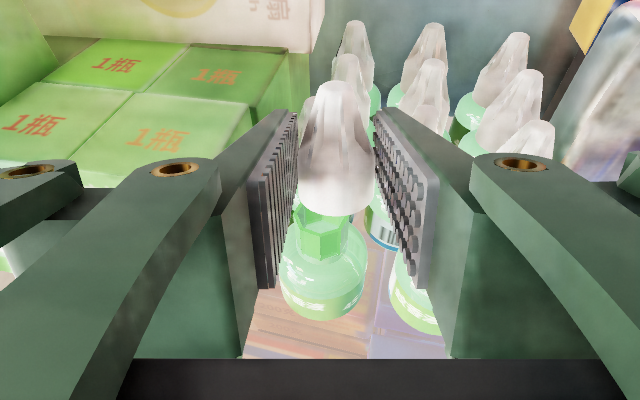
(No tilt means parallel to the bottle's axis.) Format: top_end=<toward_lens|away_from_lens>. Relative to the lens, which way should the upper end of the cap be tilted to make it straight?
top_end=toward_lens
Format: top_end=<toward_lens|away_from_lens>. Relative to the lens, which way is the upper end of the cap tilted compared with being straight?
top_end=away_from_lens
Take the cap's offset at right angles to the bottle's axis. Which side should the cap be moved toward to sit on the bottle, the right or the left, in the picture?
left
